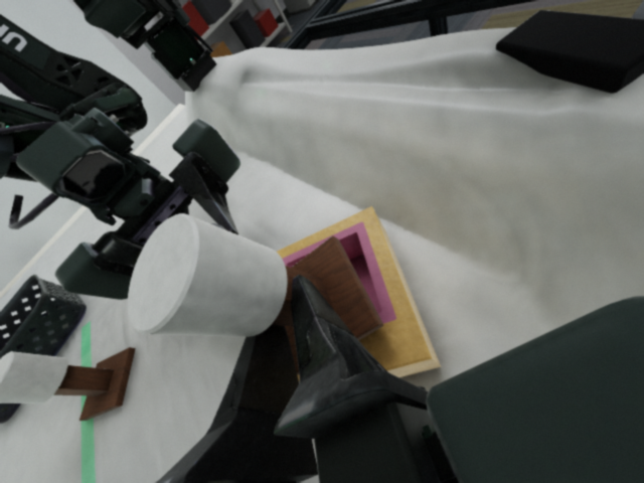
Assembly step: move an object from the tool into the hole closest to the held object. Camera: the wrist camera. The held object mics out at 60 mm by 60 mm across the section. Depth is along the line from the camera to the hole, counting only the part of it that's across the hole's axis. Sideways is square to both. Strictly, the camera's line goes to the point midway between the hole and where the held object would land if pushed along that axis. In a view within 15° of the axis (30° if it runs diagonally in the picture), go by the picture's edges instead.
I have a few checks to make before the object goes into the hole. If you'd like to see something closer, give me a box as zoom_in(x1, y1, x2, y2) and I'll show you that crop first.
zoom_in(170, 83, 570, 483)
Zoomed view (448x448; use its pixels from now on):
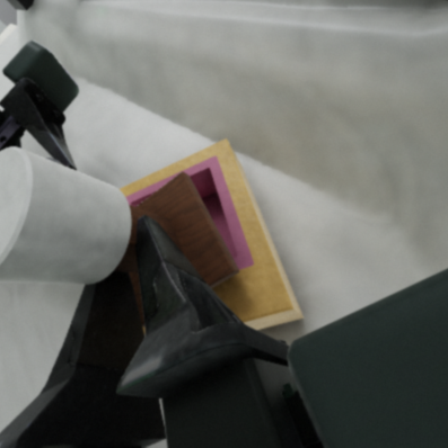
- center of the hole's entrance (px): (176, 225)
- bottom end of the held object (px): (168, 247)
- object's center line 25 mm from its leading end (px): (140, 241)
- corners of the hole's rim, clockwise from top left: (130, 202), (209, 167), (237, 256), (139, 290)
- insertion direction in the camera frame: [0.47, 0.47, 0.75]
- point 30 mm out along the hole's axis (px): (151, 206)
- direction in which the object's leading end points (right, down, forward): [0.55, 0.31, 0.78]
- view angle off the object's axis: 34°
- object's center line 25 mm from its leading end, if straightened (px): (144, 232)
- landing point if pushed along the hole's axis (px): (180, 254)

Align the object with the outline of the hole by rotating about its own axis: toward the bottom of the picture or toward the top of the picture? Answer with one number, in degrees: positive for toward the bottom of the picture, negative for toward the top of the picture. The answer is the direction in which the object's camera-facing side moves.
9

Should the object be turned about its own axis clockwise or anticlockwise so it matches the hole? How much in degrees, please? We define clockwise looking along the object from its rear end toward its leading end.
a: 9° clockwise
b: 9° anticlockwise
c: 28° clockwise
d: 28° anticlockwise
a

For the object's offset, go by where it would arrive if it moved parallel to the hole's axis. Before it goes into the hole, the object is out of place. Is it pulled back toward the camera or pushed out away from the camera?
Pulled back

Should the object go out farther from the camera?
Yes
